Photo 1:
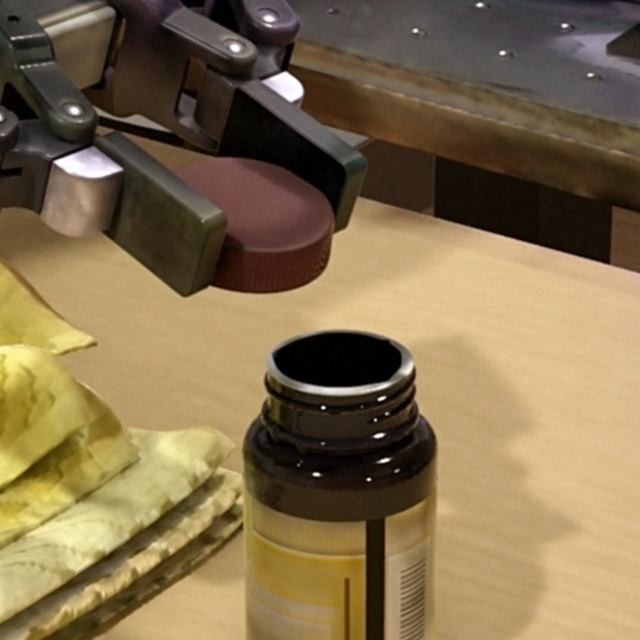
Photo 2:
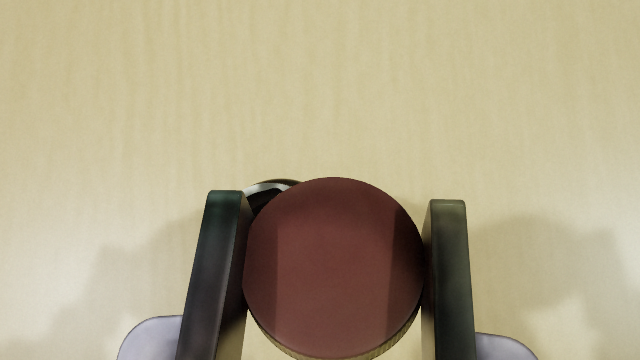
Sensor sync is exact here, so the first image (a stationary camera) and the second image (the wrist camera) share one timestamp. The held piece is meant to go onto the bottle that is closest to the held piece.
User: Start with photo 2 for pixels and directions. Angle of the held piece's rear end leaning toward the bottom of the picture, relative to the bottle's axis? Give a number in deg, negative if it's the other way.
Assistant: -14
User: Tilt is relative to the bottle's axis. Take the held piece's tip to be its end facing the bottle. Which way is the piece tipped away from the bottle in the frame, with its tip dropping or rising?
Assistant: dropping
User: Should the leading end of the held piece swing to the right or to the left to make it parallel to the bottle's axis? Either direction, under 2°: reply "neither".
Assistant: neither
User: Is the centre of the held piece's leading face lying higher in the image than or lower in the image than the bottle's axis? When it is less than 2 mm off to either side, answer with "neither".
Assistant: Lower
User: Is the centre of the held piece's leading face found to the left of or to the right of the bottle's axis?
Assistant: Right
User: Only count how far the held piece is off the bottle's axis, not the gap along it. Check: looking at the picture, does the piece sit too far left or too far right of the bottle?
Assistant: Too far right
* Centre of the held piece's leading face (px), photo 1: (239, 242)
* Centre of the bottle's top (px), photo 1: (339, 359)
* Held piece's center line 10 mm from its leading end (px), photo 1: (246, 206)
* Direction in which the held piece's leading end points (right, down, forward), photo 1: [-0.15, 0.81, 0.56]
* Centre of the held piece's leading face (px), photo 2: (333, 273)
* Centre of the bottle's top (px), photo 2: (267, 238)
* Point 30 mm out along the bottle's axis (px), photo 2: (245, 227)
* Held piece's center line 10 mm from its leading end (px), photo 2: (331, 261)
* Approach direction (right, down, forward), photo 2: [0.08, 0.20, 0.98]
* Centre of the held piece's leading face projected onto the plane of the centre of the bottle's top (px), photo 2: (340, 275)
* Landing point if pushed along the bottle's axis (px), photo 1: (242, 379)
